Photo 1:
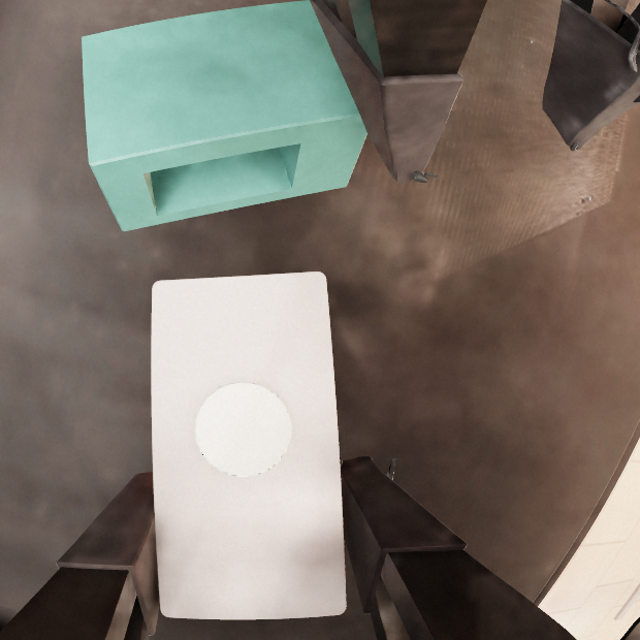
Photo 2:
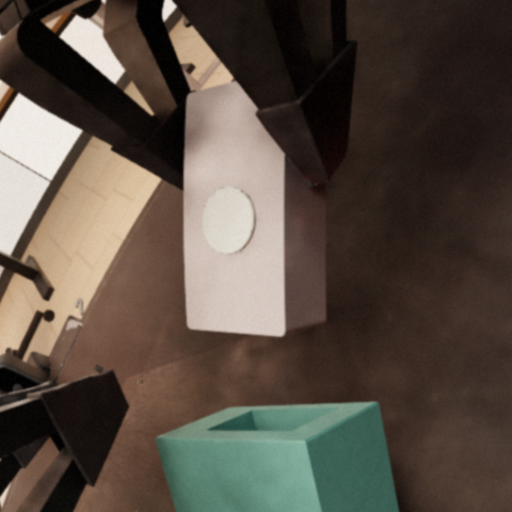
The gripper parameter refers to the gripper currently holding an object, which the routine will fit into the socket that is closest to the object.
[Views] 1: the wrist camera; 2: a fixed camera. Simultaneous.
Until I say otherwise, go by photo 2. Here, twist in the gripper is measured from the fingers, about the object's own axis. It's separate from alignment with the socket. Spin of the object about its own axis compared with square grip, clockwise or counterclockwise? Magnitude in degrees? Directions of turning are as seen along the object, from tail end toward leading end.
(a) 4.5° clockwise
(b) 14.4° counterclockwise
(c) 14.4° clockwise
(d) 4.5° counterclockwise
d
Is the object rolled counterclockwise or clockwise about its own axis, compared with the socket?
counterclockwise
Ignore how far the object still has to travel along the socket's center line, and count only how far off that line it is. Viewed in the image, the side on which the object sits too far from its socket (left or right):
Right
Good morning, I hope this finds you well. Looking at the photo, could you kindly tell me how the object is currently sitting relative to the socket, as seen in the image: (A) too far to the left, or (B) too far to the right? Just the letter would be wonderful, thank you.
B
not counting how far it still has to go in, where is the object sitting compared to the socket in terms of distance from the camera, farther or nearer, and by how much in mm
nearer, 1.2 mm
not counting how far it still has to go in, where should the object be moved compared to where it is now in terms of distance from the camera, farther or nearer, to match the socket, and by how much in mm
farther, 1.2 mm
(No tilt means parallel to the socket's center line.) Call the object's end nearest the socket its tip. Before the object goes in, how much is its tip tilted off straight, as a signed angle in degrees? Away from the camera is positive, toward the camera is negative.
+6.9°
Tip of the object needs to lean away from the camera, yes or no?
No
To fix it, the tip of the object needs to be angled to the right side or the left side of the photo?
It needs to be angled to the right side.
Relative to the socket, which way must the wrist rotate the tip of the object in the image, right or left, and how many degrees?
Right, 8.8 degrees
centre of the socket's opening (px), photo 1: (224, 181)
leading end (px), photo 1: (242, 289)
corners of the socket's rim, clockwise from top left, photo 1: (143, 173), (300, 143), (291, 188), (157, 216)
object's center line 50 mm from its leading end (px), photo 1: (251, 523)
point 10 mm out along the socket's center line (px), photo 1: (233, 218)
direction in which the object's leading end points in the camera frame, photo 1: [-0.04, -0.93, 0.36]
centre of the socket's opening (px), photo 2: (269, 419)
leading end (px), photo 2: (255, 327)
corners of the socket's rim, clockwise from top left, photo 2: (204, 430), (252, 410), (339, 407), (292, 430)
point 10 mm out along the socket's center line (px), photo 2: (262, 386)
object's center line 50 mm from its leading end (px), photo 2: (254, 150)
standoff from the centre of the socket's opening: 27.2 mm
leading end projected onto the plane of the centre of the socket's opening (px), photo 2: (274, 419)
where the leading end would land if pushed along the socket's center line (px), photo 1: (216, 183)
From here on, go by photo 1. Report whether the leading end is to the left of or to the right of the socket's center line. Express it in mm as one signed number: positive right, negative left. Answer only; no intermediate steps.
-1.8
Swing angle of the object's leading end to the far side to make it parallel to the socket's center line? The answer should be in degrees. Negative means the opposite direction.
0.4
